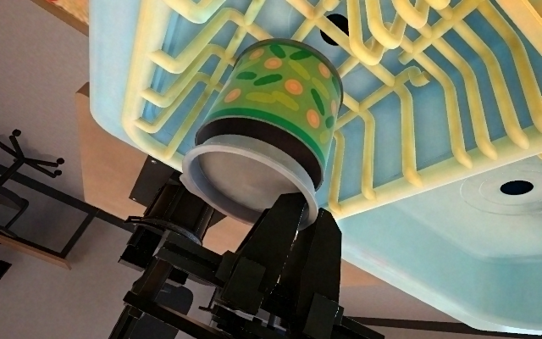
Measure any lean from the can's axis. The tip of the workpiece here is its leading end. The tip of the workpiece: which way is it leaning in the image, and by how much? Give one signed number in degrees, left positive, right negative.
-3°
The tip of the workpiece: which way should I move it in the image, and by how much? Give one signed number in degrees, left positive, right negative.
3°
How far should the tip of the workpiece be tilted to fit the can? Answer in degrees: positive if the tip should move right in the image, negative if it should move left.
-3°
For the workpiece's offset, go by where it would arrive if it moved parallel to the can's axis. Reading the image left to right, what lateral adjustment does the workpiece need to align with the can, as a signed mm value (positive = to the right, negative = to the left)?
-1.2 mm
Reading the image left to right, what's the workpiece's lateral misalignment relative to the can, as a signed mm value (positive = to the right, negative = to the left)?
+1.2 mm
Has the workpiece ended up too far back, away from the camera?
Yes
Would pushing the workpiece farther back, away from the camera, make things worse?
Yes
